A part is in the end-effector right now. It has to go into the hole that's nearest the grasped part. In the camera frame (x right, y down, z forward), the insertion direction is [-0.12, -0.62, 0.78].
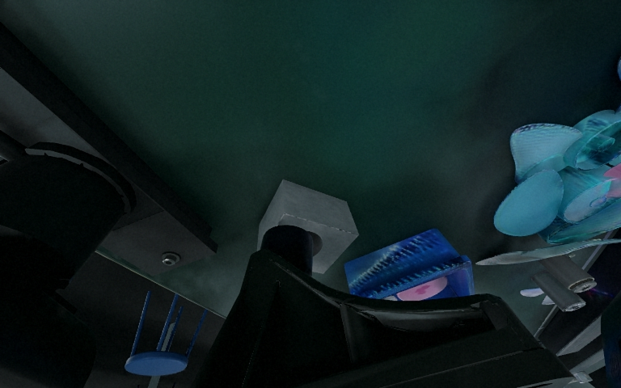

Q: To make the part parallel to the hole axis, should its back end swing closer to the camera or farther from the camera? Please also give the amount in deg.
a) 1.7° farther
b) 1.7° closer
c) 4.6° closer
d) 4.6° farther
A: c
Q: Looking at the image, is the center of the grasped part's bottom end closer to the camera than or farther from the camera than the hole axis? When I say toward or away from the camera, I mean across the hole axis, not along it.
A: Closer
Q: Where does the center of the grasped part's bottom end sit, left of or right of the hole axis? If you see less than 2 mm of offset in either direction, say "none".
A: Left
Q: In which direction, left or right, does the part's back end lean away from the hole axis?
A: Left
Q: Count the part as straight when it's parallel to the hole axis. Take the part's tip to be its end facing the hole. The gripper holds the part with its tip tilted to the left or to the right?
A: The tip is tilted to the right.
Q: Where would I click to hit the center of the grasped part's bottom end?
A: (288, 240)
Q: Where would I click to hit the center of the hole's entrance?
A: (300, 246)
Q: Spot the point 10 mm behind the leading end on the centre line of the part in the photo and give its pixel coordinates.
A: (286, 252)
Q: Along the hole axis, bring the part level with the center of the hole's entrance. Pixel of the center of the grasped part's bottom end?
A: (287, 227)
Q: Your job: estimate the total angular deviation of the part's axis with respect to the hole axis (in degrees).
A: 9.9
